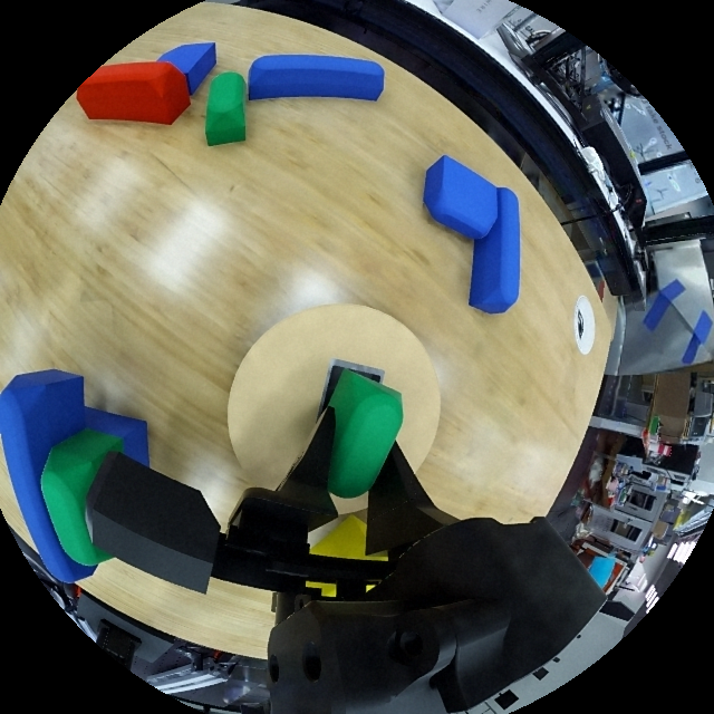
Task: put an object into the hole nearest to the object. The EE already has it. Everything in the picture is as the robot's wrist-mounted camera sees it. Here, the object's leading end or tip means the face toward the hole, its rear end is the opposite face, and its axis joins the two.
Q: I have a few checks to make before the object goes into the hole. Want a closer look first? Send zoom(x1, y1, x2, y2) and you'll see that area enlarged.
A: zoom(250, 270, 470, 490)
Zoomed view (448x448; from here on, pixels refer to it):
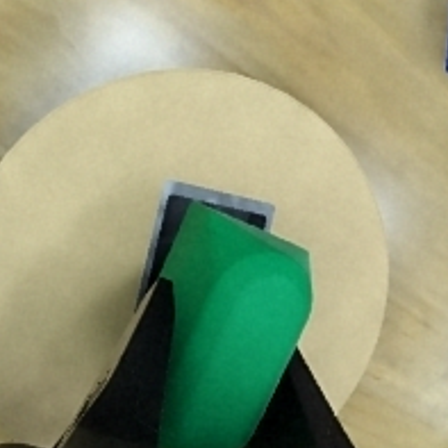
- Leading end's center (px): x=196, y=318
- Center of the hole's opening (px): x=195, y=306
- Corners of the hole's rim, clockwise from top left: x=168, y=193, x=267, y=215, x=219, y=404, x=123, y=394
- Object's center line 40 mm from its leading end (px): x=240, y=373
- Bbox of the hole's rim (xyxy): [123, 193, 267, 404]
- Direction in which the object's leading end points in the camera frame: [-0.29, -0.09, 0.95]
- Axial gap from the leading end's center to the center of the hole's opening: 8.3 mm
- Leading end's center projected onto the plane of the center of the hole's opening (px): x=188, y=310
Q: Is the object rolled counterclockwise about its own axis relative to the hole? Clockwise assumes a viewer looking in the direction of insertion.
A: No
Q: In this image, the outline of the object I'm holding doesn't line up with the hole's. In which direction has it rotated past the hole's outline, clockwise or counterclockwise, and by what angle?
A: Clockwise, 9.9°.
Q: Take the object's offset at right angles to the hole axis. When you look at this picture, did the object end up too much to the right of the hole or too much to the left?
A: left
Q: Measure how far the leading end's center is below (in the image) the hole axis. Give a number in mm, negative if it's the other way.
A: 1.0
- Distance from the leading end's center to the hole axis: 2.4 mm
